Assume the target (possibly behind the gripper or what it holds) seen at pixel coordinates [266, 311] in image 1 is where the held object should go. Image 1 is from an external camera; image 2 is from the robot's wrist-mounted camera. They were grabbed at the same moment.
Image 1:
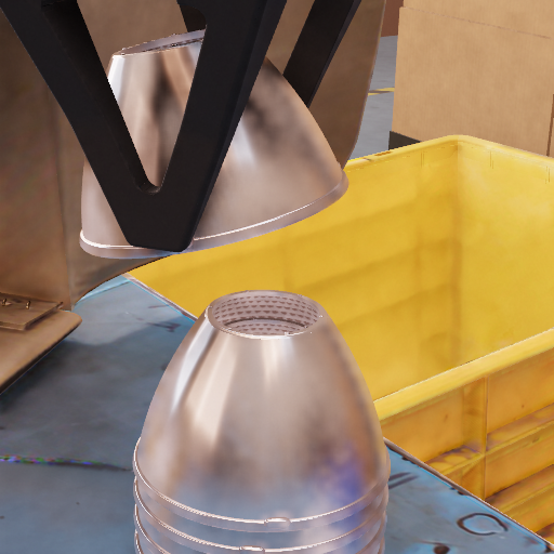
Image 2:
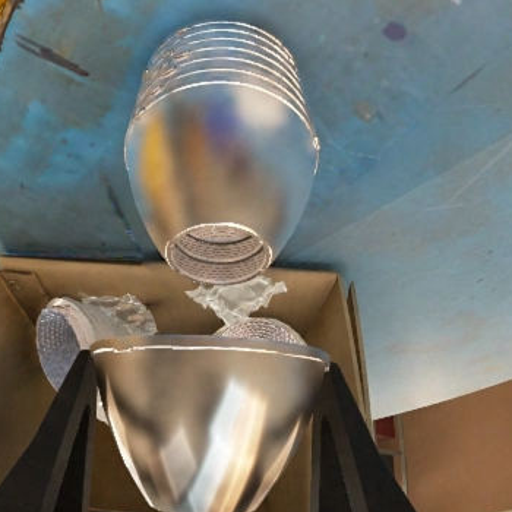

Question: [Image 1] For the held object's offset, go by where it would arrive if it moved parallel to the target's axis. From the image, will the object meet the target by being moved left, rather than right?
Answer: No
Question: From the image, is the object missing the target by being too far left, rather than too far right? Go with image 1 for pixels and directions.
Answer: Yes
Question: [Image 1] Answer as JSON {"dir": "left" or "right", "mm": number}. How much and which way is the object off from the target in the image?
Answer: {"dir": "left", "mm": 13.9}
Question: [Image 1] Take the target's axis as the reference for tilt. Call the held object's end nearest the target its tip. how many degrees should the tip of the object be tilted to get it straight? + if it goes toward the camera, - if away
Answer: -4.3°
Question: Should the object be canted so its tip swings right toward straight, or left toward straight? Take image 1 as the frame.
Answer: Left
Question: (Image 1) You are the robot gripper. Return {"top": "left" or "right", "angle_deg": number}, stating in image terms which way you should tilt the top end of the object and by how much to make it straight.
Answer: {"top": "right", "angle_deg": 13.7}
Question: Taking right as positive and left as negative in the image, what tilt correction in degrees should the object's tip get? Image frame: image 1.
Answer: -13.7°
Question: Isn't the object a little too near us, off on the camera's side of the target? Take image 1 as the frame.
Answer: No
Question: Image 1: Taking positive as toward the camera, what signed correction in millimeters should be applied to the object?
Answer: +5.6 mm
